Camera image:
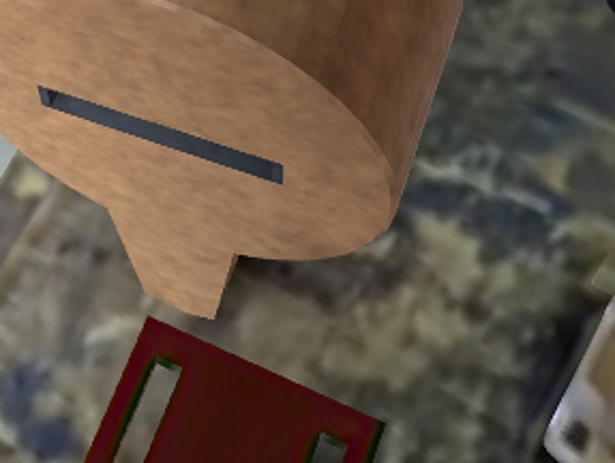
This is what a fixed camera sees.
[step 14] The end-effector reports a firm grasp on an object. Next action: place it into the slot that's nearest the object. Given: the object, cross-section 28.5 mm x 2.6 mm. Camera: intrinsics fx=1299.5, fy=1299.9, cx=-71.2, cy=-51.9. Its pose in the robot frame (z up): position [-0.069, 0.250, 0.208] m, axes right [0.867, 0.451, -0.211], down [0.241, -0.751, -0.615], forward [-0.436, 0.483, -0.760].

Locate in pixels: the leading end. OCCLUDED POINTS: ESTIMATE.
(261, 370)

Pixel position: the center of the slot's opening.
(156, 133)

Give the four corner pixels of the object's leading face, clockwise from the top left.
(147, 315), (385, 423), (381, 429), (147, 322)

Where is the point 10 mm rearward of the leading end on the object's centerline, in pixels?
(231, 450)

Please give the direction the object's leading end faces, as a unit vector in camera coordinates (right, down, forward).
[0.46, -0.75, 0.47]

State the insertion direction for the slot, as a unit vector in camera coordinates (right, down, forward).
[0.45, -0.75, 0.48]

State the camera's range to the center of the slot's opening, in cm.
17.3 cm

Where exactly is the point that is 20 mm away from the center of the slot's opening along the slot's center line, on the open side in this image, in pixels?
(96, 267)

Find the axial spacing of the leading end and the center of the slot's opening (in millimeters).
23 mm

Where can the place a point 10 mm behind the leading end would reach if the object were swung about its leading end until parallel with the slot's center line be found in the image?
(232, 451)

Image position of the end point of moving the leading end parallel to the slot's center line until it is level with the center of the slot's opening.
(321, 203)

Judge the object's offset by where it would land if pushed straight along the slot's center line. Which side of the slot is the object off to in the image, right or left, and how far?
Right, 22 mm

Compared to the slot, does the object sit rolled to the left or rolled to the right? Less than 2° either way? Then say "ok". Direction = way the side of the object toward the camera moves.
right

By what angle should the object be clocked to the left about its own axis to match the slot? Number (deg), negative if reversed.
6

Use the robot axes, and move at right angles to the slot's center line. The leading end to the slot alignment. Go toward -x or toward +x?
-x

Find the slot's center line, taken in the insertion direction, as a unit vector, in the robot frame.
[0.00, 1.00, 0.00]

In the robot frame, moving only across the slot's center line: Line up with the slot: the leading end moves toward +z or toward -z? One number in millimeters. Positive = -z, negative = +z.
-4

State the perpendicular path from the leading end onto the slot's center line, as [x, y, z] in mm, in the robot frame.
[-21.7, 0.0, 4.5]
